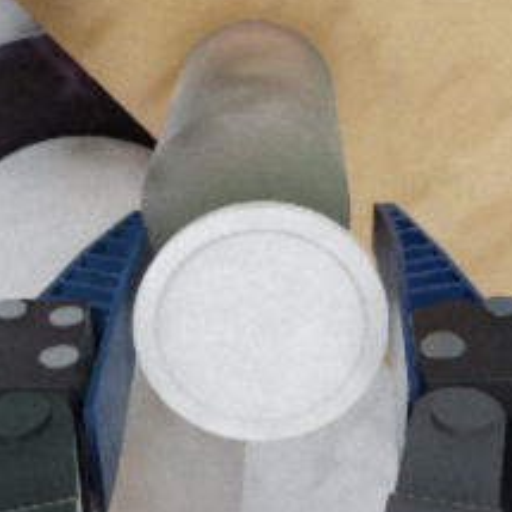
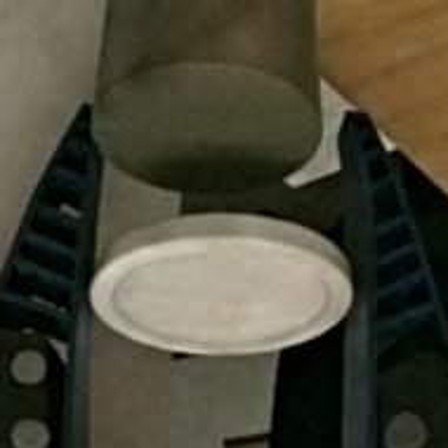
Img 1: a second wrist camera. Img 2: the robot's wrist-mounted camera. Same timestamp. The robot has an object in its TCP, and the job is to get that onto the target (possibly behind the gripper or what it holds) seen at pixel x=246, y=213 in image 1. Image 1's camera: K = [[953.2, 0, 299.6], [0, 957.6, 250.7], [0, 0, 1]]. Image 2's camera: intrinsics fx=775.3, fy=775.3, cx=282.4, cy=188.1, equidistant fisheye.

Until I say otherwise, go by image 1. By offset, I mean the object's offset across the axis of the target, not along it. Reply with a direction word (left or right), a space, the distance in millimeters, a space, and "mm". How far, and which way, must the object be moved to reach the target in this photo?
left 4 mm
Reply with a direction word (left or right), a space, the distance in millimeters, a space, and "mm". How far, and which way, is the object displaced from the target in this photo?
right 4 mm
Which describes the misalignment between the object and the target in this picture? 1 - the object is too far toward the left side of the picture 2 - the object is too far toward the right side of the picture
2
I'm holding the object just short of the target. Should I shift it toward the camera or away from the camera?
I should shift it toward the camera.
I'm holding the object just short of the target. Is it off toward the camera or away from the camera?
It's off away from the camera.
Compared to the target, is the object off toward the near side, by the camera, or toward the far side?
Toward the far side, 10 mm.
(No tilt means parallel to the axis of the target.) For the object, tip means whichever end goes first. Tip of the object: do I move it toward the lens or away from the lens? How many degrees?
Toward the lens, 4°
